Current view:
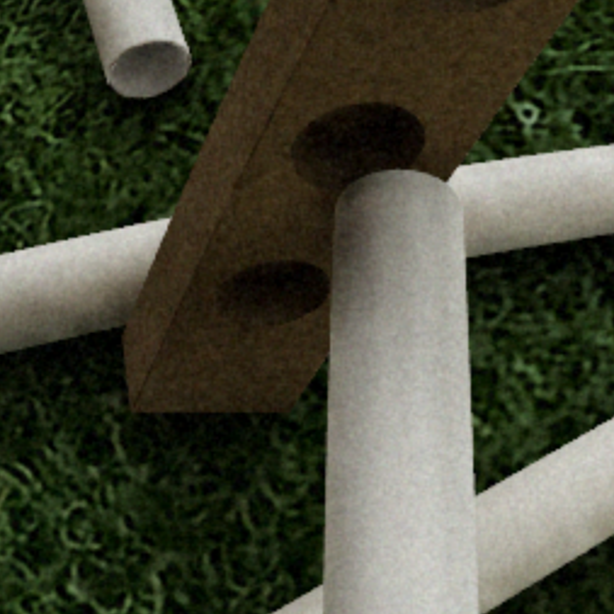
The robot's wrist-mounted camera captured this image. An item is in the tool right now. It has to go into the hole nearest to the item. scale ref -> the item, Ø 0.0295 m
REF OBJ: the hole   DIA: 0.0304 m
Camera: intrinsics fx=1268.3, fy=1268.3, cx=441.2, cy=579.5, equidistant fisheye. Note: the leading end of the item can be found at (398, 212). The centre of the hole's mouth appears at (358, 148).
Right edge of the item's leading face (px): (462, 205)
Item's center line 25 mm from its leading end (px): (399, 296)
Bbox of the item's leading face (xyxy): [334, 168, 462, 252]
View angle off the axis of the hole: 52 deg
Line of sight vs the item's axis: 48 deg
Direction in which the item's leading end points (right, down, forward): [-0.02, -0.90, 0.43]
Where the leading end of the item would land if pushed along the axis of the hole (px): (393, 192)
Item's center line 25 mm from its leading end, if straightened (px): (420, 301)

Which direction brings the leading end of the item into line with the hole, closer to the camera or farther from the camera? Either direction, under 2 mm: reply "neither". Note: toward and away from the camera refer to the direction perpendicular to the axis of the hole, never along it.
Closer

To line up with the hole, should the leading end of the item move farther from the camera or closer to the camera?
Closer

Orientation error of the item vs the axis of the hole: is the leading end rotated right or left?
Right

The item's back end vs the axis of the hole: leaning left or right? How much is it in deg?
10 deg left

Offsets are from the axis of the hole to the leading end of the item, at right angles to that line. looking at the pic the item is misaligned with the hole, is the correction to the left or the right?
to the left

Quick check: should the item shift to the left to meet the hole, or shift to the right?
It should shift to the left.

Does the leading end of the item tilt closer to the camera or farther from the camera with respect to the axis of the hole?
Farther

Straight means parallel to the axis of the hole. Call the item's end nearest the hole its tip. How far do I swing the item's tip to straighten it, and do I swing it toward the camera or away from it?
8°, toward the camera
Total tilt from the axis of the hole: 13 deg
